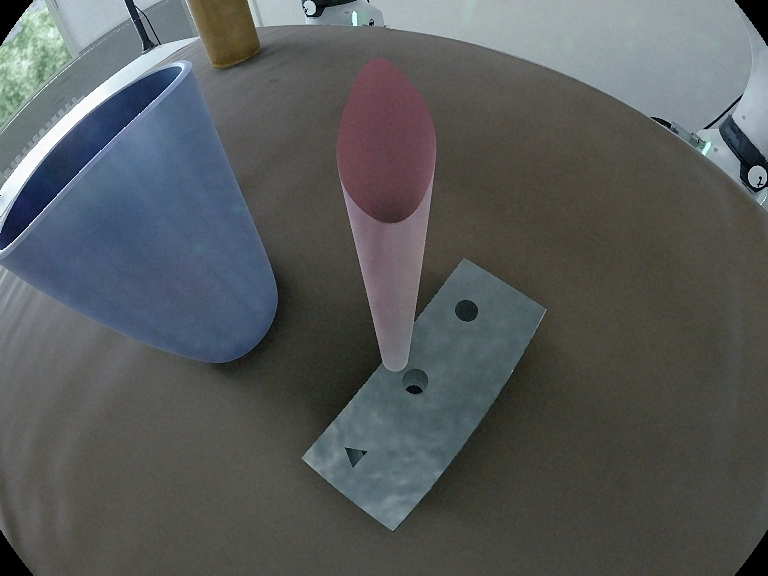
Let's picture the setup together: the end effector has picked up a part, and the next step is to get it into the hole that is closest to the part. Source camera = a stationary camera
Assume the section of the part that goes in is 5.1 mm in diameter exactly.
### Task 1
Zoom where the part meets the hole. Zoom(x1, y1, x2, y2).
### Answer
zoom(340, 300, 460, 420)
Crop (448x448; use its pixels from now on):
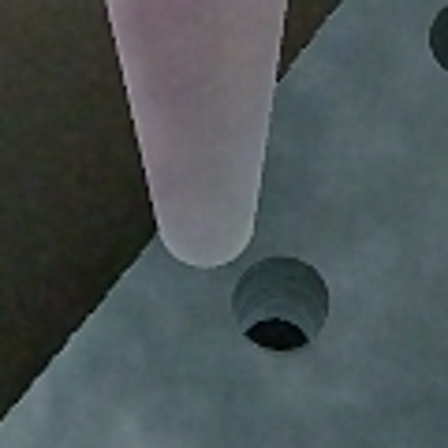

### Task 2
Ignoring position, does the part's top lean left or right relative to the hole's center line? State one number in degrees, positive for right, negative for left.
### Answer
+1.6

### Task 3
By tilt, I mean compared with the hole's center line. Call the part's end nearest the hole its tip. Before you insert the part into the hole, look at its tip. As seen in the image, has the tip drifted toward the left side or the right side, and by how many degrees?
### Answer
The left side, 1.6 degrees

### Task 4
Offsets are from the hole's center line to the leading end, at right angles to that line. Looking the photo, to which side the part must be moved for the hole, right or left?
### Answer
Right

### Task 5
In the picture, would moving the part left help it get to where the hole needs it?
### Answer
No

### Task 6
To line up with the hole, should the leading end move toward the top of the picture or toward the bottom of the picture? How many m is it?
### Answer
0.0006 m up
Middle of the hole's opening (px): (280, 302)
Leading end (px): (206, 229)
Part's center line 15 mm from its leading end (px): (203, 143)

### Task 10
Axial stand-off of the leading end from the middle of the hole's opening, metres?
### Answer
Can't tell exactly from nearly end-on: probably 0.0160 to 0.0270 m. A look from the side would settle it.
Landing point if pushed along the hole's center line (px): (218, 312)
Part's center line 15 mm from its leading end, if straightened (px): (192, 136)
